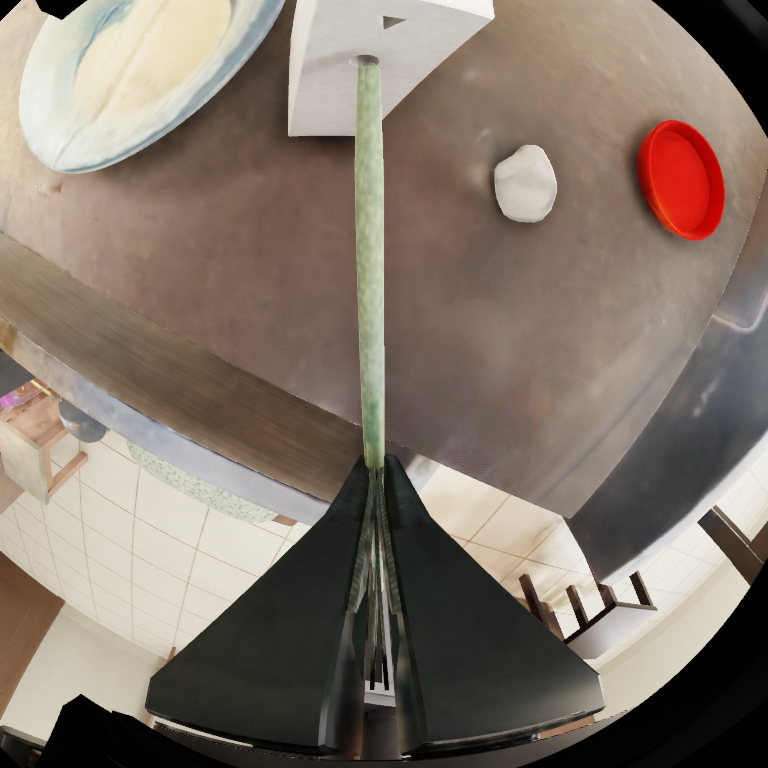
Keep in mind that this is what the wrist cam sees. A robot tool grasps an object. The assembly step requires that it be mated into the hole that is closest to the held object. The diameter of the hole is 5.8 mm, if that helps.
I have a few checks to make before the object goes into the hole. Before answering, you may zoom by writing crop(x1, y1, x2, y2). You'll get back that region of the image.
crop(300, 0, 510, 210)
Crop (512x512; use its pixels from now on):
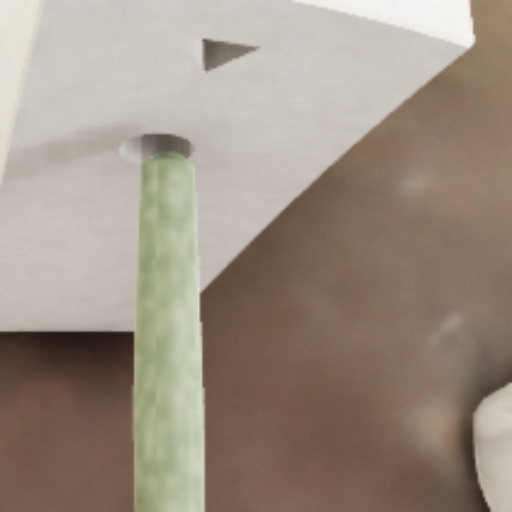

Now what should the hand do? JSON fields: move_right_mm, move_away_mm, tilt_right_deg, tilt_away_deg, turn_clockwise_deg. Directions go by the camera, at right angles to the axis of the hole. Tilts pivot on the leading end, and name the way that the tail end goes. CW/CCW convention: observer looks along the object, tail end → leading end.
{"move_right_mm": -0.8, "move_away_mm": 4.6, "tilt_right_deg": 1, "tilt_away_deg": -9, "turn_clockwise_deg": 0}
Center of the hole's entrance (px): (156, 149)
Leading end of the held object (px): (167, 155)
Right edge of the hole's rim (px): (194, 149)
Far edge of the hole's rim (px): (157, 165)
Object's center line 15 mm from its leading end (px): (167, 335)
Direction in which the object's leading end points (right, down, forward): [0.00, -0.86, -0.51]
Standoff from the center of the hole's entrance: 3.1 mm
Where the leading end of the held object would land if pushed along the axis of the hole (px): (166, 123)
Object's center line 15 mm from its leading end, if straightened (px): (169, 328)
